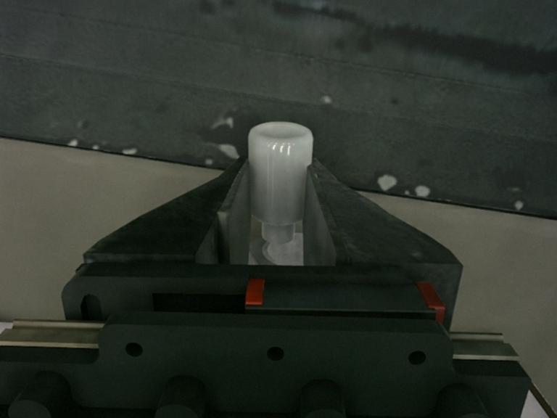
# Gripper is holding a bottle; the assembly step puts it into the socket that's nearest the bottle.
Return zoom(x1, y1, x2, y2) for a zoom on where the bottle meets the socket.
zoom(160, 60, 380, 280)
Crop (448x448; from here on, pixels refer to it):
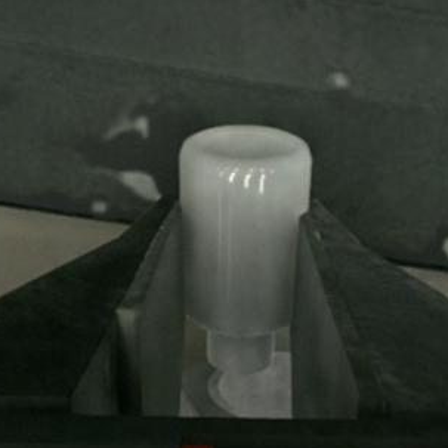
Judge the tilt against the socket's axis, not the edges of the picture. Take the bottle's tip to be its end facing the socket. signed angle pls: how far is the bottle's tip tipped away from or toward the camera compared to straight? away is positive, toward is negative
+5.9°
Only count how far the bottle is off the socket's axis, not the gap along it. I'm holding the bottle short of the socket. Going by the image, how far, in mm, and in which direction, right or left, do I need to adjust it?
8.1 mm, right
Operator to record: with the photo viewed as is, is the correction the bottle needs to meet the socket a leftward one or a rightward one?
Rightward
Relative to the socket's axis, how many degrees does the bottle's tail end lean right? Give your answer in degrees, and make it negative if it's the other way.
0.7
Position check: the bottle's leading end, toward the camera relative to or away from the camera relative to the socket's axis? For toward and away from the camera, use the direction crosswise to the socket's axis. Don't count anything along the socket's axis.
Toward
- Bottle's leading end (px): (240, 356)
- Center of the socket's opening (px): (284, 385)
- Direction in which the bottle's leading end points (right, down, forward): [-0.02, 0.87, 0.50]
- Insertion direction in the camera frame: [-0.02, 0.91, 0.41]
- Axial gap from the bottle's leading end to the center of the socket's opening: 7.0 mm
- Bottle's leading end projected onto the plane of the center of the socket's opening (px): (240, 390)
